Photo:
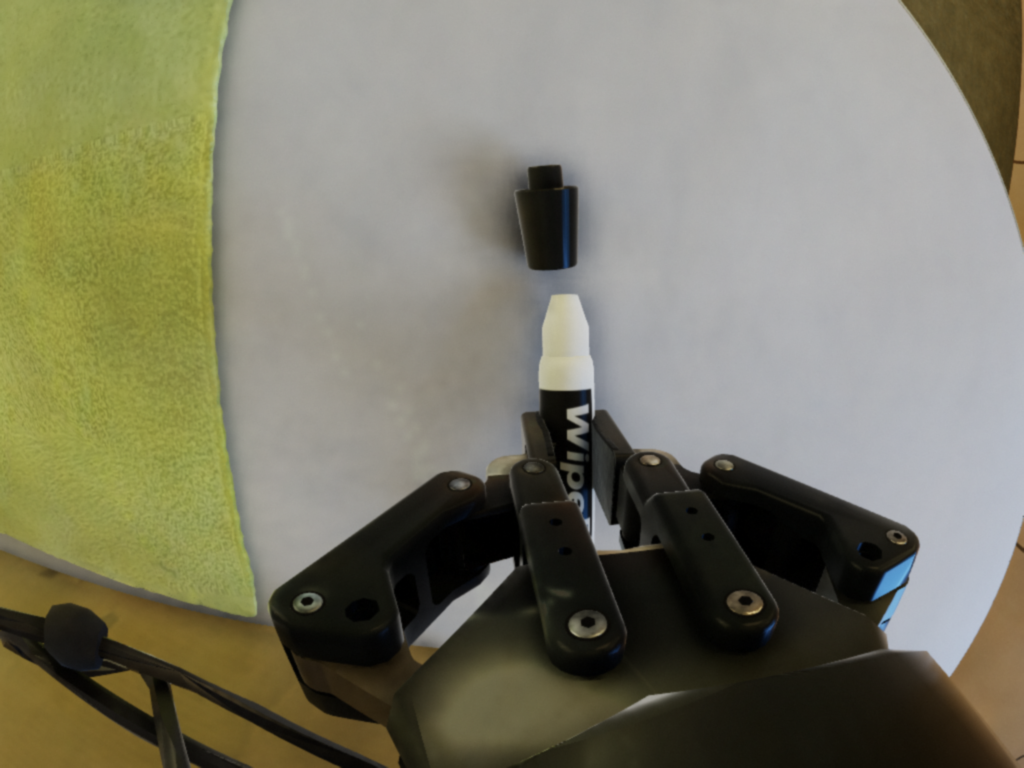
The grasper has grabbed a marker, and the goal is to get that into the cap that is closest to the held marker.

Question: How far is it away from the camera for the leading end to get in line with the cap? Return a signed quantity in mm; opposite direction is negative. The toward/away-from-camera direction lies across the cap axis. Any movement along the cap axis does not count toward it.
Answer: 0.2
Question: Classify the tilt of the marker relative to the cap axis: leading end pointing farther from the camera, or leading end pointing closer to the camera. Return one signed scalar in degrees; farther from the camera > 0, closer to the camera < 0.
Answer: 17
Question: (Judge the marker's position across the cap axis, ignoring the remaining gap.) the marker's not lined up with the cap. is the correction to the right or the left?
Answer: to the left
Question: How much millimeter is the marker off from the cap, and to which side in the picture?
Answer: 3.0 mm to the right
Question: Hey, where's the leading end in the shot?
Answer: (564, 295)
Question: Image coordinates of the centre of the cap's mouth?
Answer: (552, 264)
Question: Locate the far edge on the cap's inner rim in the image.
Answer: (552, 260)
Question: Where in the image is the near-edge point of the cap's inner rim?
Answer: (552, 269)
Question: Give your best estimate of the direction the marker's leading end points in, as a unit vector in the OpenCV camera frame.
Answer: [-0.02, -0.99, -0.11]
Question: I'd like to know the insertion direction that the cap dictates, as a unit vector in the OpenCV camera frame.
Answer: [-0.10, -0.91, -0.39]
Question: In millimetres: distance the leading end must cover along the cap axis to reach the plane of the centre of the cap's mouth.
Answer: 9.8 mm
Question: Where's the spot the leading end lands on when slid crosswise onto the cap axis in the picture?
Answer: (554, 295)
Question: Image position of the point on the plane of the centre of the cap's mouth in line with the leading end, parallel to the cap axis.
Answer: (562, 264)
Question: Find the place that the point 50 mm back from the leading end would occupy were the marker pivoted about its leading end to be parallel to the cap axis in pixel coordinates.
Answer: (572, 437)
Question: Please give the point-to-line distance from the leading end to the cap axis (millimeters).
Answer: 3.0 mm
